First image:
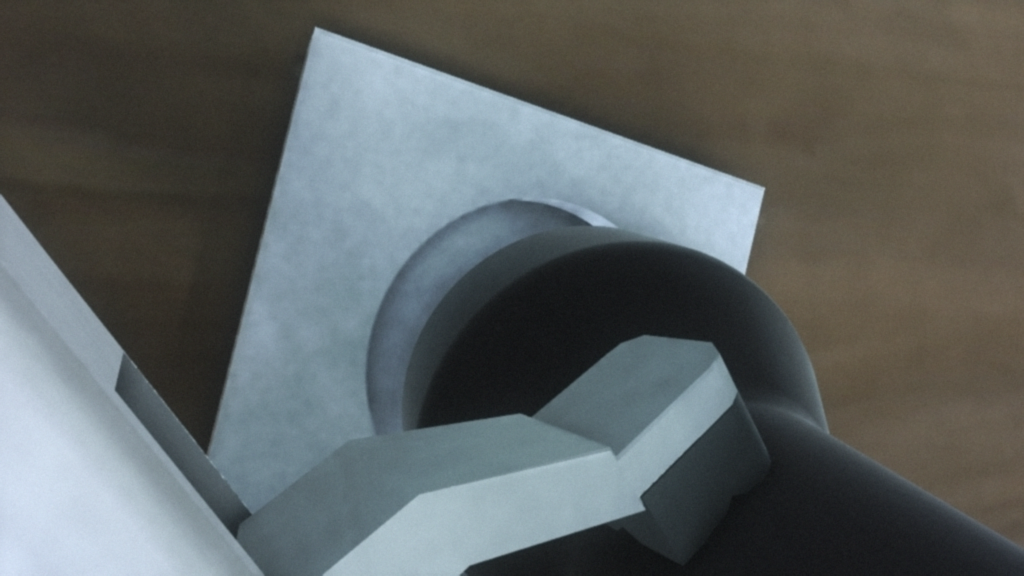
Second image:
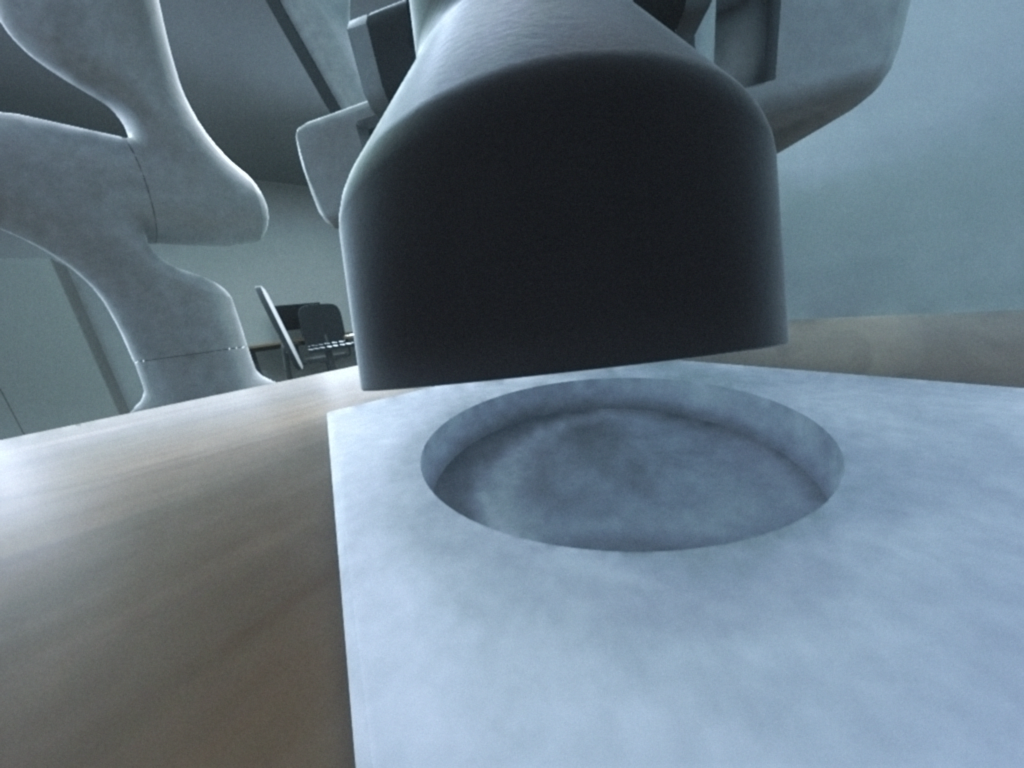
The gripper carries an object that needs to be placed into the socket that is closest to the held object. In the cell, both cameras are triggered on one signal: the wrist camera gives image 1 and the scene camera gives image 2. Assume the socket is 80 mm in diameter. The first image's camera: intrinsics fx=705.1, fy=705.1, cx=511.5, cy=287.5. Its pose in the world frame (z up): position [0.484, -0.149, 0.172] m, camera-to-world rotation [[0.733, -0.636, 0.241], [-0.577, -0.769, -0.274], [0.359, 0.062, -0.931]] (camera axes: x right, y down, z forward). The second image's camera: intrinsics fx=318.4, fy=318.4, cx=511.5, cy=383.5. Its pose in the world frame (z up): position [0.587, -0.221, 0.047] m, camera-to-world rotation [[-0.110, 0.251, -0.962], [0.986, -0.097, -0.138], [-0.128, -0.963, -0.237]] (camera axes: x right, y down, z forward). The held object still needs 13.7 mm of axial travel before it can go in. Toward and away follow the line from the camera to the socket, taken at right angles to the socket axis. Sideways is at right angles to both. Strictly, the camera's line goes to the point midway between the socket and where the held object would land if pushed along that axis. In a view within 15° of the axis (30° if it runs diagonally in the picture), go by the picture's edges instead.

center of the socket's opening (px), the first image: (534, 366)
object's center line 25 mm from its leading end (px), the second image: (543, 254)
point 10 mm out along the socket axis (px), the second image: (593, 379)
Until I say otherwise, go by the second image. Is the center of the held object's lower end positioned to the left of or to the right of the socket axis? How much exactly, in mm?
8.2 mm left
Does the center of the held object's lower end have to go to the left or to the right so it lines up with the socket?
right
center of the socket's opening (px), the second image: (596, 421)
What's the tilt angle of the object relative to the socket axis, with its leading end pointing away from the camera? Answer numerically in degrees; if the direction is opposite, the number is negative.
-11
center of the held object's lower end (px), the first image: (580, 402)
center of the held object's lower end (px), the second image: (555, 367)
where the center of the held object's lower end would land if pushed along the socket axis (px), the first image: (554, 390)
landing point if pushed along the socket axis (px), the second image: (560, 424)
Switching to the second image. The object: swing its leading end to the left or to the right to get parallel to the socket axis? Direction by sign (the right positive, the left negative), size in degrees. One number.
-1
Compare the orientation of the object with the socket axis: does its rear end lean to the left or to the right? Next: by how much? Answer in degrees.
1° left
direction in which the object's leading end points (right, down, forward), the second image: [0.11, 0.99, 0.05]
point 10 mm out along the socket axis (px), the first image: (551, 373)
